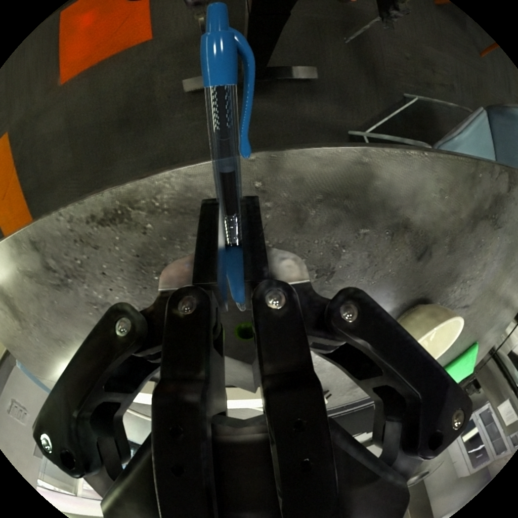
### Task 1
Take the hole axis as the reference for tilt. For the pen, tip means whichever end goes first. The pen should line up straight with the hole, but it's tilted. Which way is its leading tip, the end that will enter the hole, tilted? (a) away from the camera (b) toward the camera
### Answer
a
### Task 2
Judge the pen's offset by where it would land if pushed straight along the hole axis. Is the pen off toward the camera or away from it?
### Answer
away
